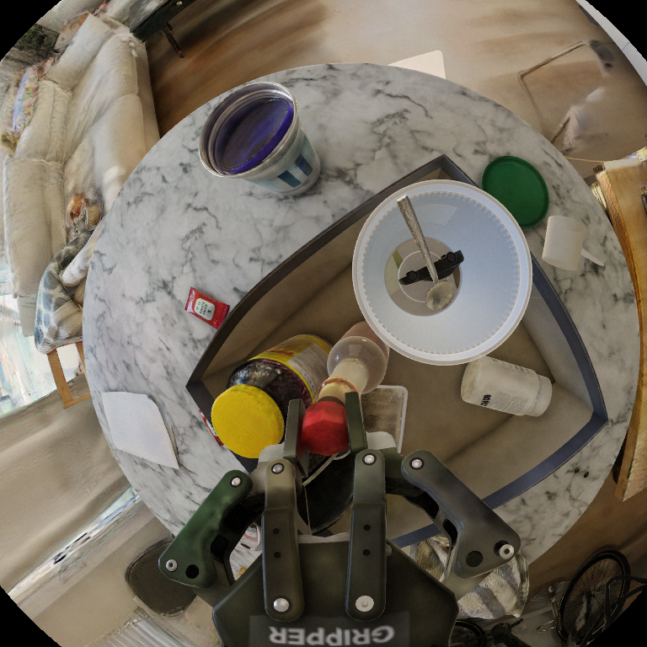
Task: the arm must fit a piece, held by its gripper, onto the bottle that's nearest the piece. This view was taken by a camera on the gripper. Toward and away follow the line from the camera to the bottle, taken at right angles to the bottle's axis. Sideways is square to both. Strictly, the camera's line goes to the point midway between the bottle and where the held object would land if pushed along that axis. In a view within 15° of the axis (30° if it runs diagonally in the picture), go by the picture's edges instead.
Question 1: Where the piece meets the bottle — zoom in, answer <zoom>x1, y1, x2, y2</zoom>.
<zoom>280, 380, 380, 480</zoom>
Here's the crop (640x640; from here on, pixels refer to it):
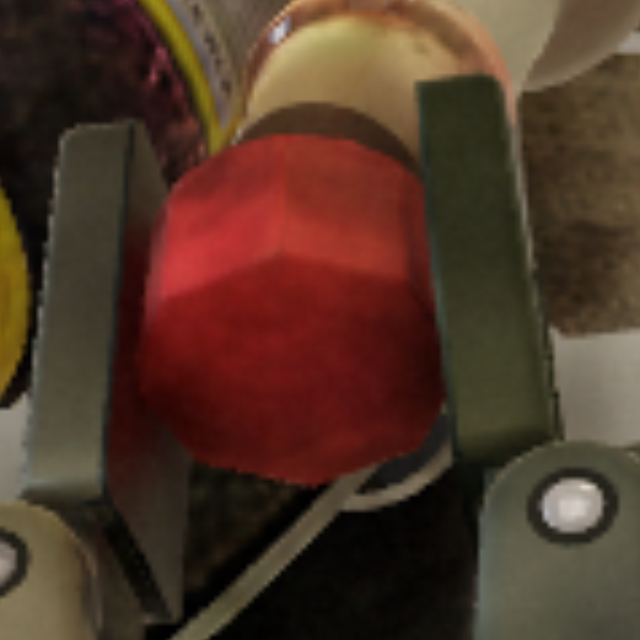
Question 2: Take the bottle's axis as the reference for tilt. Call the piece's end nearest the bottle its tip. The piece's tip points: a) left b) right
a
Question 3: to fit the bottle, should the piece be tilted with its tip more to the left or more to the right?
right
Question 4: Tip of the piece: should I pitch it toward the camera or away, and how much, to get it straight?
Away, 7°
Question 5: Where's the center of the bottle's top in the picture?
[323, 198]
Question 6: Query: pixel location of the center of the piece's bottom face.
[300, 253]
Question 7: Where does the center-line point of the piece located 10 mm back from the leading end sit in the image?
[297, 337]
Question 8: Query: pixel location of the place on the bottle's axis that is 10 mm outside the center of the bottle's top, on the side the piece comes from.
[293, 250]
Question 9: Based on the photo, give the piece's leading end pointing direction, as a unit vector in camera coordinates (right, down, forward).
[0.03, -0.38, 0.93]
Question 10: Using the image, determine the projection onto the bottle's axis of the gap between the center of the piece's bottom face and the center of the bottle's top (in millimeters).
9.6
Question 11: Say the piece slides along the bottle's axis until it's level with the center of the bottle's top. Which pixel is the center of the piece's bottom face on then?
[329, 202]
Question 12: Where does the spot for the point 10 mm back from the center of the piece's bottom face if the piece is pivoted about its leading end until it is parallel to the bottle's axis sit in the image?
[266, 311]
